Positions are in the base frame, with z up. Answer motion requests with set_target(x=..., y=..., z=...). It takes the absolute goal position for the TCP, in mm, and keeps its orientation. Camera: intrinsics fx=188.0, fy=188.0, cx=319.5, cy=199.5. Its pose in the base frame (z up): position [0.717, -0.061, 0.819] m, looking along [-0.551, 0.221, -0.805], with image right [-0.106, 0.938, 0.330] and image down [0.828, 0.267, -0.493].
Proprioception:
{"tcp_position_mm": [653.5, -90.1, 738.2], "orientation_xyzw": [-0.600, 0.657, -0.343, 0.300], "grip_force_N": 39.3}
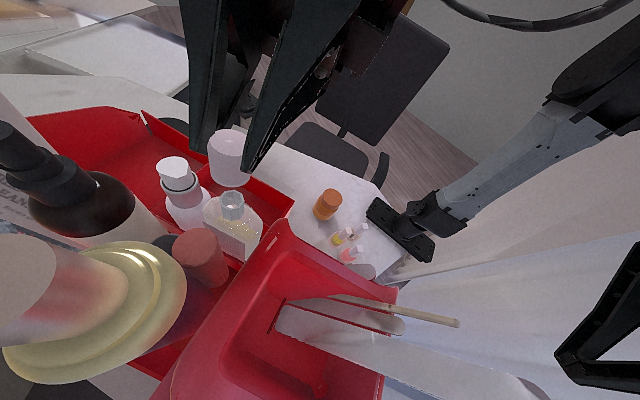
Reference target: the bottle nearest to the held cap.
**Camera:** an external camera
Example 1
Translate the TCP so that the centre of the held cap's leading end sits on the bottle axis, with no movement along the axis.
set_target(x=653.8, y=-91.1, z=738.2)
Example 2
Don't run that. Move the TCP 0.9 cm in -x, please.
set_target(x=644.5, y=-90.1, z=738.2)
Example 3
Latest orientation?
[-0.600, 0.657, -0.343, 0.300]
